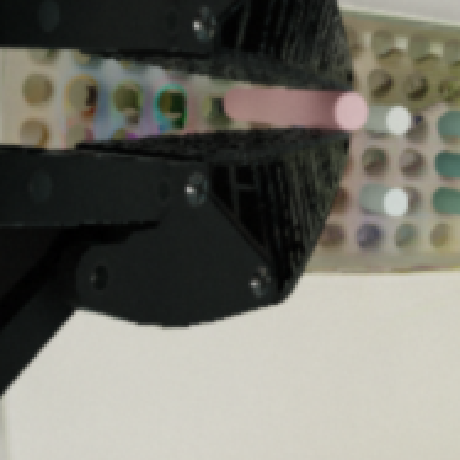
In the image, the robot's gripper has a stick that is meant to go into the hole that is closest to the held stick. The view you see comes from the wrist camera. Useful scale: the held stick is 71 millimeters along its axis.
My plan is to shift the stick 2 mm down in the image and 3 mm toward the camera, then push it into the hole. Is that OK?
Not yet. That move goes the wrong way. Shift the stick 2 mm down in the image and 3 mm away from the camera. Then push it straight in.
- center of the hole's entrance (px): (215, 107)
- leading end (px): (237, 103)
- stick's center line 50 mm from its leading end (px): (311, 108)
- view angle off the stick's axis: 20°
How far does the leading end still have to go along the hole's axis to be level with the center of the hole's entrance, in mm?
Hard to tell from this far: probably 25 to 56 mm. A closer look would settle it.
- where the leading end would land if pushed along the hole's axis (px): (208, 100)
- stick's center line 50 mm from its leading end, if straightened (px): (304, 109)
